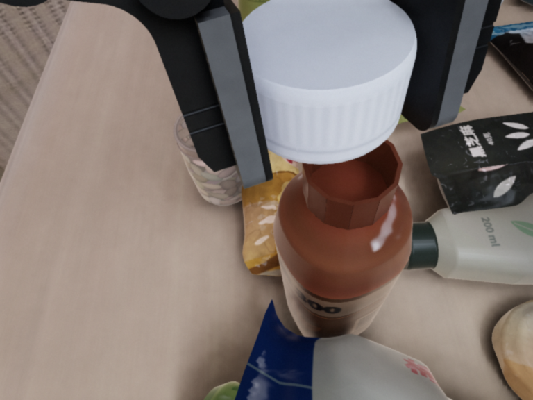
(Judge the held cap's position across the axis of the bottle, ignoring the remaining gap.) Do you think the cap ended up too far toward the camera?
Yes
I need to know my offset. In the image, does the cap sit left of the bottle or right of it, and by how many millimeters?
Left of it, 10.6 mm
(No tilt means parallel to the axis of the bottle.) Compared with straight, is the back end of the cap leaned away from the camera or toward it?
Away from the camera
